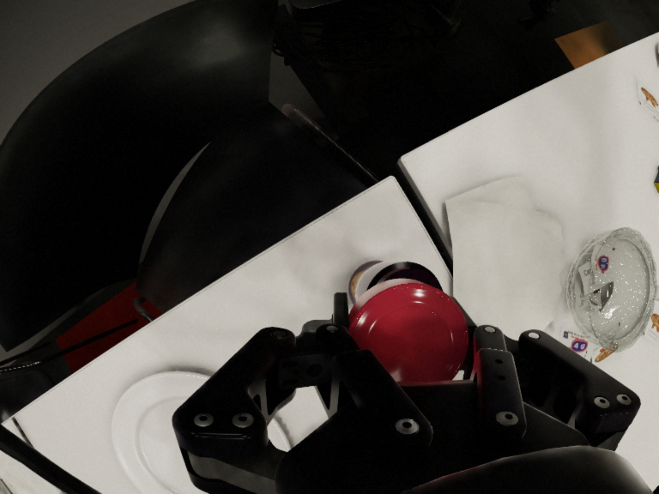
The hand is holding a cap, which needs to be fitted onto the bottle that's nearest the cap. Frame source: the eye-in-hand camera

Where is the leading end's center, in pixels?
(400, 333)

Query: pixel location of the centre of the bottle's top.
(410, 306)

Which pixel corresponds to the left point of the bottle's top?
(373, 307)

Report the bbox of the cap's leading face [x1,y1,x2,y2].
[344, 278, 452, 383]

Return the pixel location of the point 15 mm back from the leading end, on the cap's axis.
(406, 342)

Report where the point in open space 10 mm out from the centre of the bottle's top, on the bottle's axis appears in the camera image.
(415, 308)

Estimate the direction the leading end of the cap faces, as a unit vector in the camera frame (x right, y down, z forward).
[0.02, 0.00, 1.00]

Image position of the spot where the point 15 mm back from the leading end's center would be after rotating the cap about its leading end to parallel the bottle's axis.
(409, 341)

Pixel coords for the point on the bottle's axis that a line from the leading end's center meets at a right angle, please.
(432, 316)

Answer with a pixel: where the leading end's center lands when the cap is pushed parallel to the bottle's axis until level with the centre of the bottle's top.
(383, 319)

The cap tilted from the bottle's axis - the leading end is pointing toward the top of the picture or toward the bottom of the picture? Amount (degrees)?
2° up

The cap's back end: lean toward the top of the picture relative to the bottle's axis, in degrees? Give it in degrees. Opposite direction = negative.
-2

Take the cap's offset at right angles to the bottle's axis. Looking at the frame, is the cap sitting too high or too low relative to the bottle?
Too low

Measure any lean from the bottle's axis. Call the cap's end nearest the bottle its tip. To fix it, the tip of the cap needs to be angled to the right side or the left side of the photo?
It needs to be angled to the left side.

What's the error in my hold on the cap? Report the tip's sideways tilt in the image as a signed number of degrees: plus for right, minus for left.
4°

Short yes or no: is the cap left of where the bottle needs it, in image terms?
Yes

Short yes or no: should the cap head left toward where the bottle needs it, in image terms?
No
